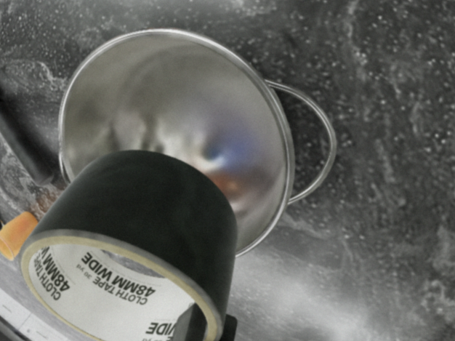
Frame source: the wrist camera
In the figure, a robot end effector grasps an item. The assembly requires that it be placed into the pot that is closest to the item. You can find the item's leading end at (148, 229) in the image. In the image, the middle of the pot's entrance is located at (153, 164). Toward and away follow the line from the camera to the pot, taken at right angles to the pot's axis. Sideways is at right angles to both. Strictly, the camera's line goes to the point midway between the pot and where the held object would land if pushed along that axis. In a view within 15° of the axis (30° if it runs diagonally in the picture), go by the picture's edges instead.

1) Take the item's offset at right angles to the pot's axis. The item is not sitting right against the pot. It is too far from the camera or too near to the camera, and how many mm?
Too far from the camera, by 22.9 mm.
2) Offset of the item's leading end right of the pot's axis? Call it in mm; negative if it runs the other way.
+20.6
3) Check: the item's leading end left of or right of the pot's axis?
Right
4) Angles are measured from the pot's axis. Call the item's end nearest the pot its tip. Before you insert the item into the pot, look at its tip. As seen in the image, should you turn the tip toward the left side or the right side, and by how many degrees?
The right side, 11 degrees
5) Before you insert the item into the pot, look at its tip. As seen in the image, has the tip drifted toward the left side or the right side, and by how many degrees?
The left side, 11 degrees
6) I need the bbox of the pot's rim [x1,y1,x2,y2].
[61, 36, 286, 261]
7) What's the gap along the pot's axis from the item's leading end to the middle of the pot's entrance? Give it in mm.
9.6 mm
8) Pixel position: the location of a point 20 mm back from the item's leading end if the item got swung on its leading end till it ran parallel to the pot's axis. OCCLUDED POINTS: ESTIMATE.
(127, 254)
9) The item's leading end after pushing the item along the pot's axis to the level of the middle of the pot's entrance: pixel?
(157, 218)
